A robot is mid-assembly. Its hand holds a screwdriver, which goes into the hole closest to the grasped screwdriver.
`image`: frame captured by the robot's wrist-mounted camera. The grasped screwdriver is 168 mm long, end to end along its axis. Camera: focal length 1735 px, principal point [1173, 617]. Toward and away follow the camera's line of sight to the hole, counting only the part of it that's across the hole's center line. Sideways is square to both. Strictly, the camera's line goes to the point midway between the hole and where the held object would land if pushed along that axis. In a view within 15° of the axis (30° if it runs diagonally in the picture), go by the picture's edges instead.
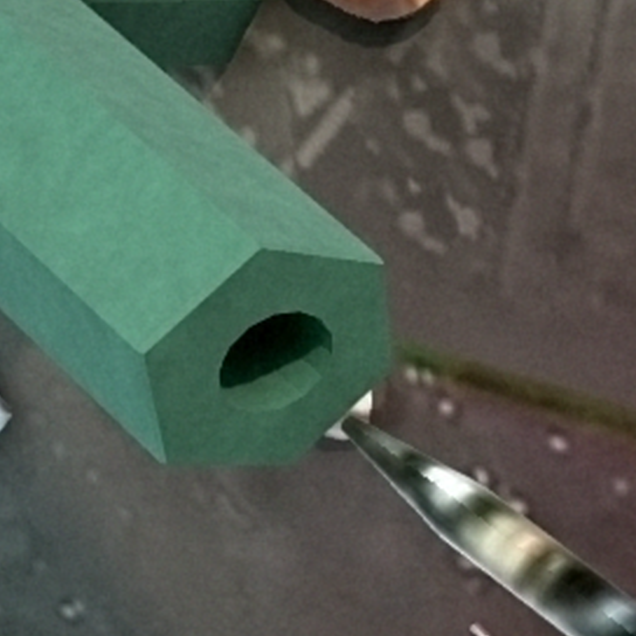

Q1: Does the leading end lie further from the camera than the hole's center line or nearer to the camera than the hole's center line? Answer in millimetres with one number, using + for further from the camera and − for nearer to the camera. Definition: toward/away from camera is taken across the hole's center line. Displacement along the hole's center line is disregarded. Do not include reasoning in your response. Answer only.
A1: 10
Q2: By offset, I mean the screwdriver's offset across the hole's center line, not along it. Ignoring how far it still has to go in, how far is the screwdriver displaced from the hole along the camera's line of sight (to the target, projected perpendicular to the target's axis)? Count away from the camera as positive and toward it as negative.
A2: +10 mm
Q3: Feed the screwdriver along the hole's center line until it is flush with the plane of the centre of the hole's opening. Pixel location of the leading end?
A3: [340, 416]
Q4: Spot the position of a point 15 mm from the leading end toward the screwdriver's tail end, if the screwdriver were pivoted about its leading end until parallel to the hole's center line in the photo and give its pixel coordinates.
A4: [463, 528]
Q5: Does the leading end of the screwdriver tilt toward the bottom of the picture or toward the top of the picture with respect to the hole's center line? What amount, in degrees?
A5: 4° down
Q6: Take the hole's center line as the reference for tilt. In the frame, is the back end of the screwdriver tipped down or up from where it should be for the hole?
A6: up
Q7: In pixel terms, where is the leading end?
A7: [348, 424]
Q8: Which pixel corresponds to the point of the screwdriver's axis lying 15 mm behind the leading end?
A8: [471, 518]
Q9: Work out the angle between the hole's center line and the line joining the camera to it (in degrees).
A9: 49
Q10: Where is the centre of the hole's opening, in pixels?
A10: [277, 362]
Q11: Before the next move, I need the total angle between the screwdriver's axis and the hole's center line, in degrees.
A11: 4
